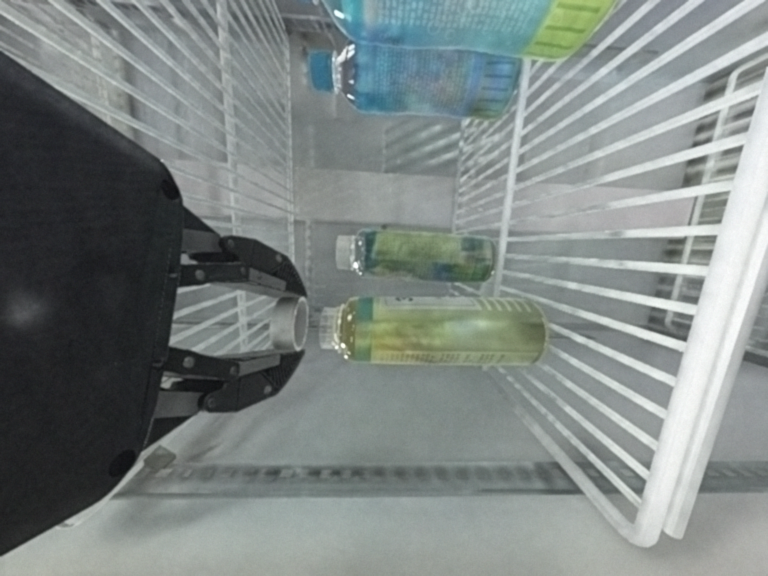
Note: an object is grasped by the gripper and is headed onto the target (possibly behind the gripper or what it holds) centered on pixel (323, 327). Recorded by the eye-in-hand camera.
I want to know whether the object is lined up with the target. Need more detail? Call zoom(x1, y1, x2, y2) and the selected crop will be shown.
zoom(270, 280, 370, 380)
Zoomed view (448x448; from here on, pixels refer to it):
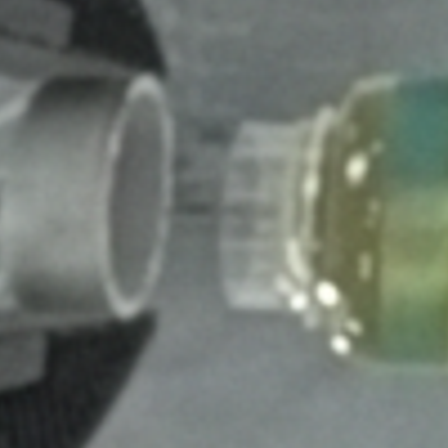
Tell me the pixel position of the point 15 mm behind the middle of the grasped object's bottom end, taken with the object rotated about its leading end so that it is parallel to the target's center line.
[49, 192]
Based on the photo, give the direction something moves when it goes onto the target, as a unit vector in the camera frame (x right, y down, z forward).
[1.00, 0.04, 0.05]
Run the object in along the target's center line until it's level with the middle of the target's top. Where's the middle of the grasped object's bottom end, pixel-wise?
[217, 196]
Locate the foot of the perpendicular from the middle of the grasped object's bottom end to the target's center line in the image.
[171, 210]
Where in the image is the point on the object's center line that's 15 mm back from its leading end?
[48, 192]
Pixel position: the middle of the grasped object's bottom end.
[140, 194]
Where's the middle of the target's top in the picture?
[240, 212]
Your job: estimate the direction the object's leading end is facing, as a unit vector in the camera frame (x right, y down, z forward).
[1.00, 0.04, 0.08]
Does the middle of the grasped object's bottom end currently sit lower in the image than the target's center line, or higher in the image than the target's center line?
Higher
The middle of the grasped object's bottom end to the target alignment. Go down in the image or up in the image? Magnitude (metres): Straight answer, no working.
Down, 0.003 m
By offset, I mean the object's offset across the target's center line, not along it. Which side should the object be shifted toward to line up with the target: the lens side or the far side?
the far side
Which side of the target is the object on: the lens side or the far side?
the lens side
